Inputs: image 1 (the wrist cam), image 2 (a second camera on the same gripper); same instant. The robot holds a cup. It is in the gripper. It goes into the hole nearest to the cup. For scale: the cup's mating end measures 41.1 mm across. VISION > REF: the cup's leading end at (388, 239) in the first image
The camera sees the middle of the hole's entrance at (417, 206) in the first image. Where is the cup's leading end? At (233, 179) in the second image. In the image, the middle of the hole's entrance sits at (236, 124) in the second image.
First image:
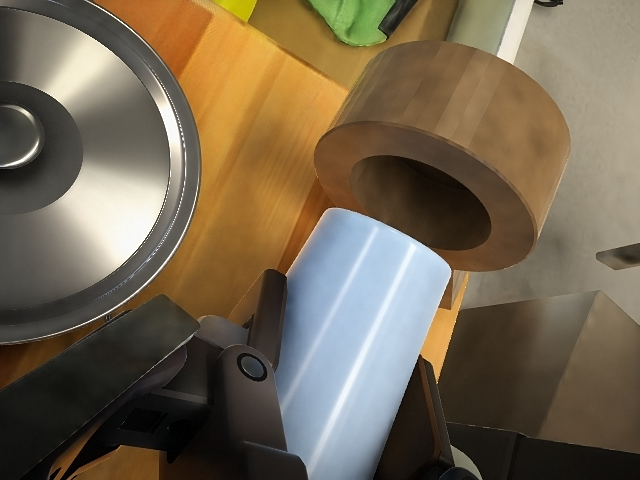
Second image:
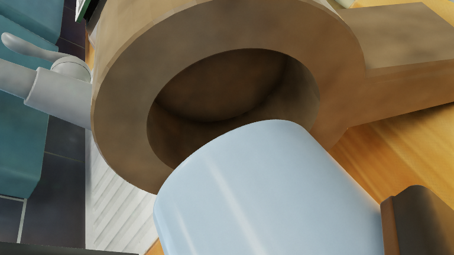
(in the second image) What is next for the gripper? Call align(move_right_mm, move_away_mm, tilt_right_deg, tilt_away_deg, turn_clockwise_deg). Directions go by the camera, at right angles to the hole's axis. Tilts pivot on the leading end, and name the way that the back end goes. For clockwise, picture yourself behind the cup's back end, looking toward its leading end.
align(4.4, -0.8, -14, -8, 0)
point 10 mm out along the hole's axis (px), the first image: (403, 234)
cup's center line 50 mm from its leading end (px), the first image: (303, 407)
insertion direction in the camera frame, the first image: [0.46, -0.80, 0.38]
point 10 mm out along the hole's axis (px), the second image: (246, 154)
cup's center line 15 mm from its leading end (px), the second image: (269, 238)
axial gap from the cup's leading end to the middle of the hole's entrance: 15.1 mm
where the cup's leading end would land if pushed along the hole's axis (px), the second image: (219, 131)
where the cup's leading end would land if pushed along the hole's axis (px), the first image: (410, 196)
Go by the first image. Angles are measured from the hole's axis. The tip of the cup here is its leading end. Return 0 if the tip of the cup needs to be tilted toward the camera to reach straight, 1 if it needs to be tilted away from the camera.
1
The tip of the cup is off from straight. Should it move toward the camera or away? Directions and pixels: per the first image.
away
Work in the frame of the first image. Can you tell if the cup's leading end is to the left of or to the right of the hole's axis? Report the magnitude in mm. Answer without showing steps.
left, 2.9 mm
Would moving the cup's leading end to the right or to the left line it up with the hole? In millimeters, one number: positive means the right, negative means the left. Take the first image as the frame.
2.9
